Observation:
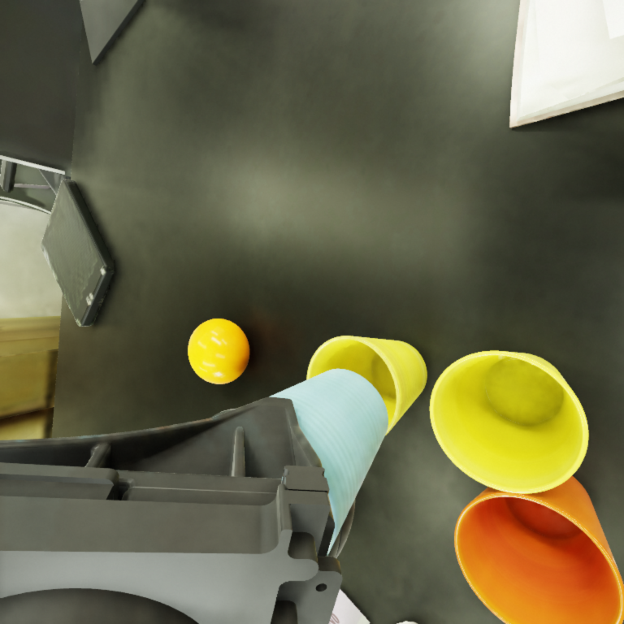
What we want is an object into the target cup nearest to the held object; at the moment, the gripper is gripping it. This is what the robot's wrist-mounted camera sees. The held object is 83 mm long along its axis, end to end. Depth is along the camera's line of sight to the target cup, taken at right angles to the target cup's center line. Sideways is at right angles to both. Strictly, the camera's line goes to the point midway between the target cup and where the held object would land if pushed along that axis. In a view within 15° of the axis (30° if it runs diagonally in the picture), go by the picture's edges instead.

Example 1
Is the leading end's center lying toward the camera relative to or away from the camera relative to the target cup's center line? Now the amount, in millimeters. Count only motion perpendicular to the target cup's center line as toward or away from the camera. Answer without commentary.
Toward, 10.7 mm

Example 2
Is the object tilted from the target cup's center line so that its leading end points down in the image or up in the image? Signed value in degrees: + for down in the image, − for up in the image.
-12.9

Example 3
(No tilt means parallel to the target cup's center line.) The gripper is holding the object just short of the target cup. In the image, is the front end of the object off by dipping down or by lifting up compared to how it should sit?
up
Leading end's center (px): x=349, y=407
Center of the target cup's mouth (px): x=348, y=390
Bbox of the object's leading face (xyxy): [315, 367, 389, 445]
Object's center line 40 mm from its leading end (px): x=314, y=441
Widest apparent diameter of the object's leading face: 88 px
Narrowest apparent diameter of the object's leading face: 62 px
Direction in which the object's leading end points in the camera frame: [0.58, -0.28, 0.77]
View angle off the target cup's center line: 34.9°
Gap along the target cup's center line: 21.9 mm
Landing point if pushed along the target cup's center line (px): x=366, y=399
